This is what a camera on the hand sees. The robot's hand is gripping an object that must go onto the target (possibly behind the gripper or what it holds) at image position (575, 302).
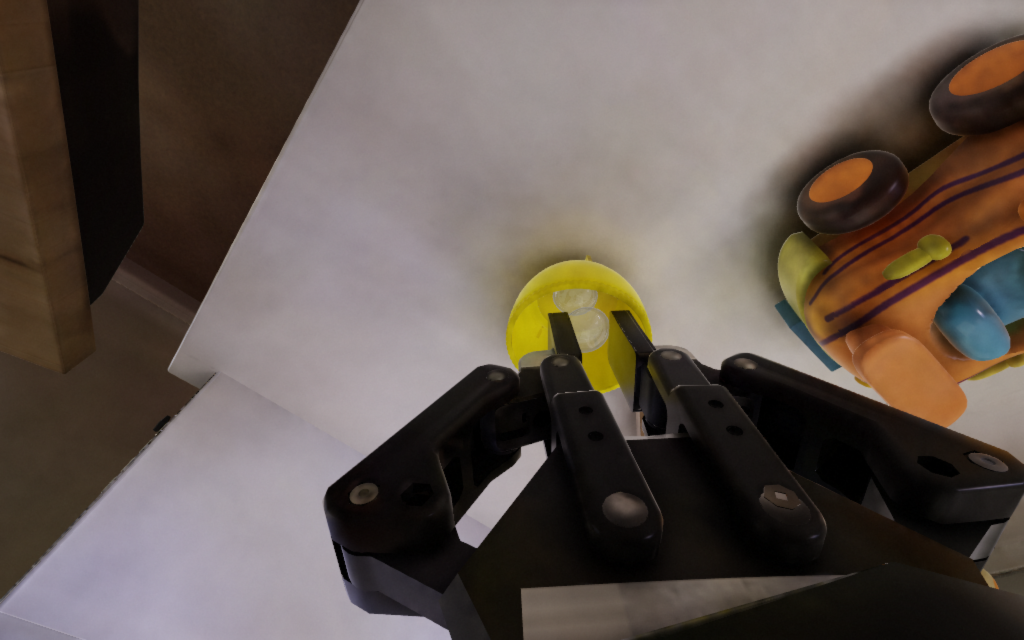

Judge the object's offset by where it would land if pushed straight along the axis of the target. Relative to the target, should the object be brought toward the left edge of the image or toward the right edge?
It should be brought toward the left edge.
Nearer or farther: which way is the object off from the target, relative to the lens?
Nearer
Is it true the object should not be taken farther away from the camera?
No
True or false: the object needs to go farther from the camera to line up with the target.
True
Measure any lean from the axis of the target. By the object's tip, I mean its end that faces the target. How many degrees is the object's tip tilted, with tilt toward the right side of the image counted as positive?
-9°
